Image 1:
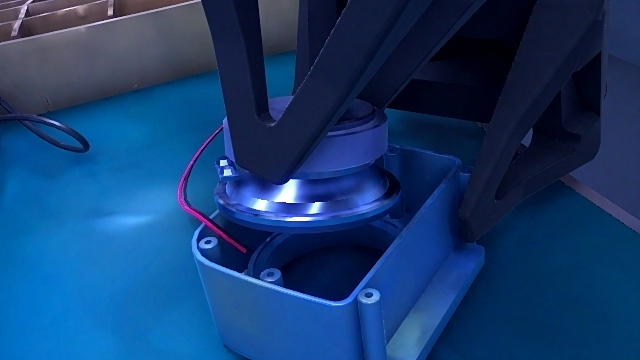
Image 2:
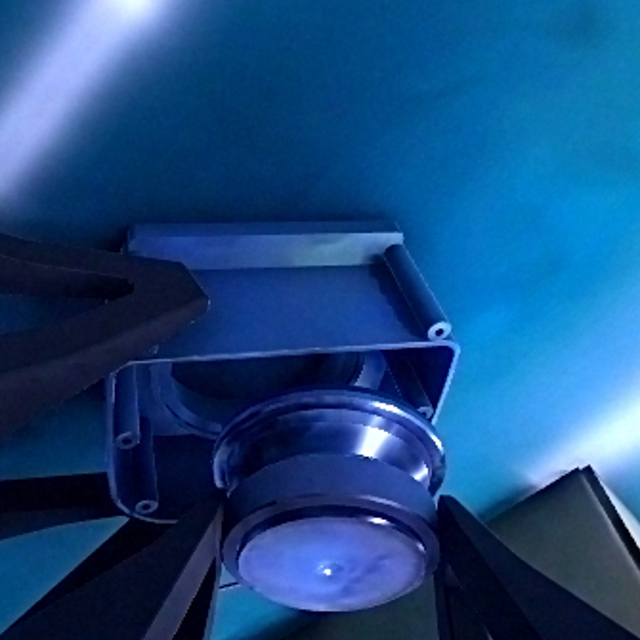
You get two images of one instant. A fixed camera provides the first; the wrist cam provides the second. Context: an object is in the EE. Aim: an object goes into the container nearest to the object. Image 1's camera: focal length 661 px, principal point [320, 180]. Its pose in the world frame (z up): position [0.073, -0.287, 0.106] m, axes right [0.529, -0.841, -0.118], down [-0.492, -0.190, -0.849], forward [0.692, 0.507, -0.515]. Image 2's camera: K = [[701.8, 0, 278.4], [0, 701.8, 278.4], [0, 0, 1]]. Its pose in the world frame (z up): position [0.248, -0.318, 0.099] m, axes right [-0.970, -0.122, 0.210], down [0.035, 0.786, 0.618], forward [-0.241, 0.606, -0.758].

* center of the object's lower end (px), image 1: [307, 197]
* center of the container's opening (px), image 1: [324, 201]
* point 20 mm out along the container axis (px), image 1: [316, 144]
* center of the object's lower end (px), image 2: [327, 460]
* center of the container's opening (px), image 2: [279, 440]
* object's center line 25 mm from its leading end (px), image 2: [330, 563]
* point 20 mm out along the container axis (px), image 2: [299, 514]
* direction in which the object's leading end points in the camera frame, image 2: [0.02, -0.64, 0.77]
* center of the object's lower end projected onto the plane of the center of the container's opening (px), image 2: [318, 434]
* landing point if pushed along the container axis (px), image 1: [311, 219]
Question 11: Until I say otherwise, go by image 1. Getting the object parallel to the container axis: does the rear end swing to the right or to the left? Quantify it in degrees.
left, 6.2°
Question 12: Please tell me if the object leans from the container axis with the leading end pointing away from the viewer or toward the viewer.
toward
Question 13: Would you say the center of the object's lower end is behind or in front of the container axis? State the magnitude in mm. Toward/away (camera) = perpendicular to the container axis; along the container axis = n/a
in front, 8.3 mm
